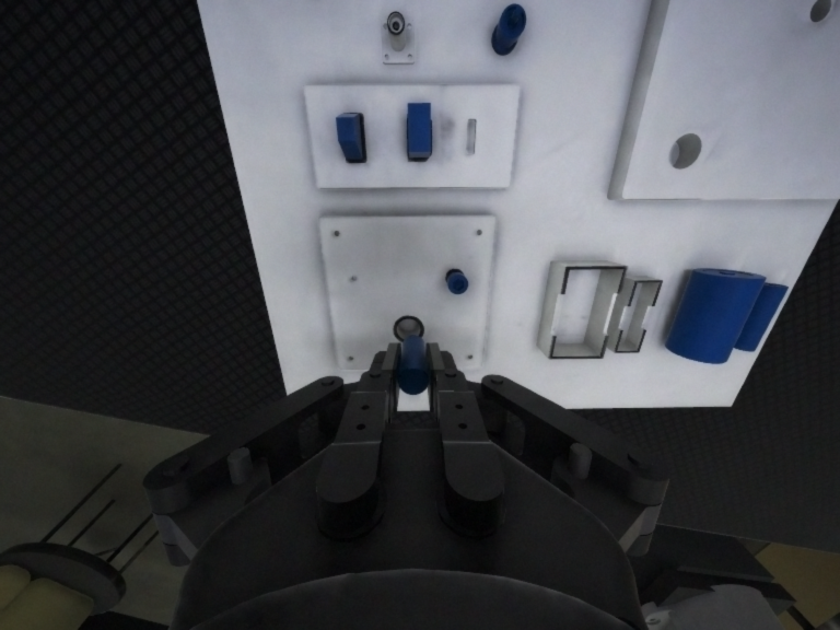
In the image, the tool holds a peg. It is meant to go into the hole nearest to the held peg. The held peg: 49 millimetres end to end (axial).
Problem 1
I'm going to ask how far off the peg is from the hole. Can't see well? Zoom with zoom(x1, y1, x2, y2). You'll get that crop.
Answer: zoom(370, 300, 490, 420)
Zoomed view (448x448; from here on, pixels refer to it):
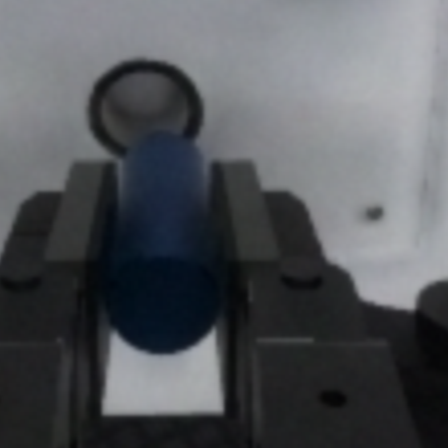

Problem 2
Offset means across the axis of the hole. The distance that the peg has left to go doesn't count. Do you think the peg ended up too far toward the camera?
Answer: No

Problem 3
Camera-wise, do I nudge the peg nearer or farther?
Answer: nearer

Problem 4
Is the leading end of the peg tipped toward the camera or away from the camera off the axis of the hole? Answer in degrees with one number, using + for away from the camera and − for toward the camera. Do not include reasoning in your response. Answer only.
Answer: 6.2

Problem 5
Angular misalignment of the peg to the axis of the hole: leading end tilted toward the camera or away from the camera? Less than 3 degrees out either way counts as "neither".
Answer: Away

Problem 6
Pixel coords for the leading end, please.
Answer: (164, 171)

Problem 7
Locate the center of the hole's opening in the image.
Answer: (144, 112)

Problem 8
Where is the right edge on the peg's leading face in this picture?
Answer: (206, 172)

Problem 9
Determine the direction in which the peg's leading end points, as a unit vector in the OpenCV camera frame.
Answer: [-0.02, -0.26, 0.97]

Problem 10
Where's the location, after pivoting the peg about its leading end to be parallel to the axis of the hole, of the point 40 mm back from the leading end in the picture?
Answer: (161, 300)

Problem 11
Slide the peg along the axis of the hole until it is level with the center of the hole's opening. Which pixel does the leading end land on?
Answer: (164, 138)
